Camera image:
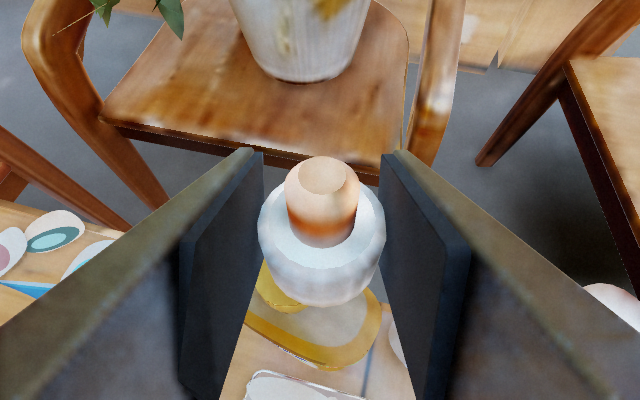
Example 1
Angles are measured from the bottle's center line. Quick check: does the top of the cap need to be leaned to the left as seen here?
Yes.
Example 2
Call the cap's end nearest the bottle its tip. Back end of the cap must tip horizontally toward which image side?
Left
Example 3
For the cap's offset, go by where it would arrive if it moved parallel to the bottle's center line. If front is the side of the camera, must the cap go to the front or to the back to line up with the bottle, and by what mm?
To the back, 6 mm.
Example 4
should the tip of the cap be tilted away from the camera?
yes
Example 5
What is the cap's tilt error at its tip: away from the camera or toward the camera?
The tip is off by 5.2° toward the camera.
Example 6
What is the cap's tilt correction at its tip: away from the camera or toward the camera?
The tip needs 5.2° away from the camera.
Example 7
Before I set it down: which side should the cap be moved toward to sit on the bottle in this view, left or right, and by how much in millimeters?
Left, 12 millimeters
